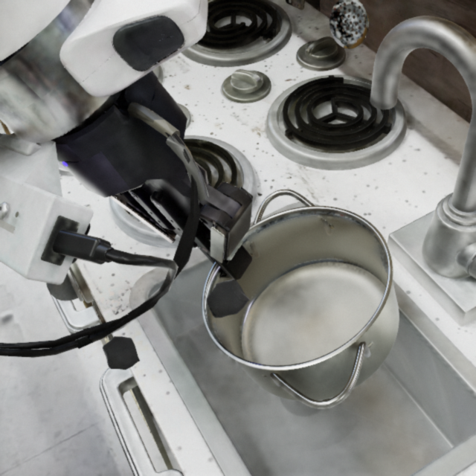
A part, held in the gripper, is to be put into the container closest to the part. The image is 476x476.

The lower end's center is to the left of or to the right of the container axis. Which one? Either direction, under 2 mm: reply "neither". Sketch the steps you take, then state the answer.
Lower end at x=317, y=330, container at x=302, y=348
Gap along the axis ≈ 13.8 mm
Pushed straight in, it lands at x=317, y=340
Its miss has a component of 15.1 px right
Scale that way ≈ 1.38 px/mm
Offset = 15.1 / 1.38 = 10.9 mm
=> Right
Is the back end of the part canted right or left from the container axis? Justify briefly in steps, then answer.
Lower end at x=317, y=330
50 mm back along its center line: x=296, y=290
If it were straight, that would be at x=318, y=288
The difference has a component of 21.2 px left
At about 1.52 px/mm, that's 21.2 / 1.52 = 13.9 mm
Its back end leans asin(13.9 / 50) = 16° that way, so its lower end points right
=> Left
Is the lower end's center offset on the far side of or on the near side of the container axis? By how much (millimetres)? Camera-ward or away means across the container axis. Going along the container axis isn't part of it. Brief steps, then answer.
Lower end at x=317, y=330, container at x=302, y=348
Gap along the axis ≈ 13.8 mm
Pushed straight in, it lands at x=317, y=340
Its miss has a component of 8.4 px to the far side
Scale that way ≈ 1.19 px/mm
Offset = 8.4 / 1.19 = 7.1 mm
=> Far side, 7.1 mm
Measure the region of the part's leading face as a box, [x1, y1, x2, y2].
[250, 271, 391, 397]
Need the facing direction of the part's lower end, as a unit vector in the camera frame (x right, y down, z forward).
[0.36, 0.63, 0.69]
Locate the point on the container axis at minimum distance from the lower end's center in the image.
x=302, y=338
